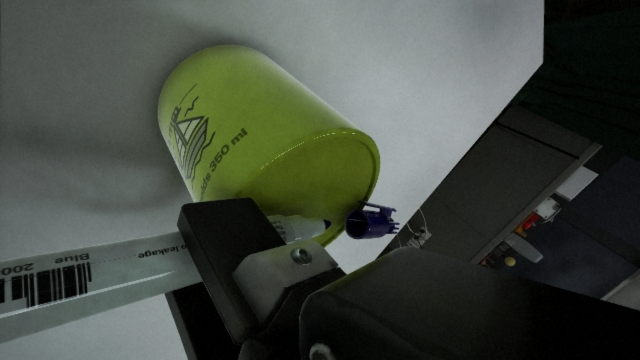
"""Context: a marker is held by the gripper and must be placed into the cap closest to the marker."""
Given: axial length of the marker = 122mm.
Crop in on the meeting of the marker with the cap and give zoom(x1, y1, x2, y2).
zoom(290, 170, 420, 300)
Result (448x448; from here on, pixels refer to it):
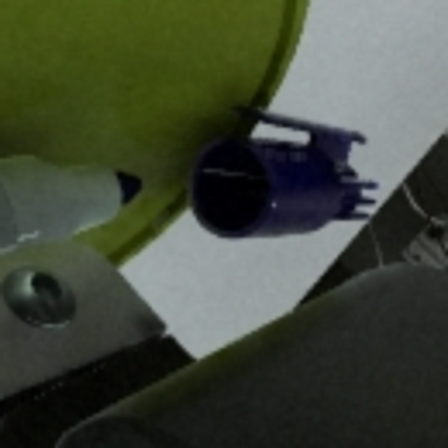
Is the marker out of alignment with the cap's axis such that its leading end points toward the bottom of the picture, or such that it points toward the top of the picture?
Up
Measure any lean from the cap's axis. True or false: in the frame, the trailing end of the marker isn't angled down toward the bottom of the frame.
False
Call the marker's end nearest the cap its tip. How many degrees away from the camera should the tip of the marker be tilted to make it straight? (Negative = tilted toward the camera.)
3°
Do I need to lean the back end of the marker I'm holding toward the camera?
Yes.
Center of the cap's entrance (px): [228, 186]
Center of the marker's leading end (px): [138, 183]
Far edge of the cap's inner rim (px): [191, 185]
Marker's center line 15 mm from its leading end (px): [57, 203]
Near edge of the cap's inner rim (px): [268, 187]
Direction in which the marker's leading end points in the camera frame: [0.67, -0.03, 0.74]
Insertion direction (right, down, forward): [0.63, 0.14, 0.77]
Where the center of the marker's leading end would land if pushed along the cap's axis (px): [230, 186]
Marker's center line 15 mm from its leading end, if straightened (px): [62, 181]
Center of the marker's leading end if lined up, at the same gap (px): [136, 184]
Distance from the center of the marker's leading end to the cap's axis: 0.3 mm
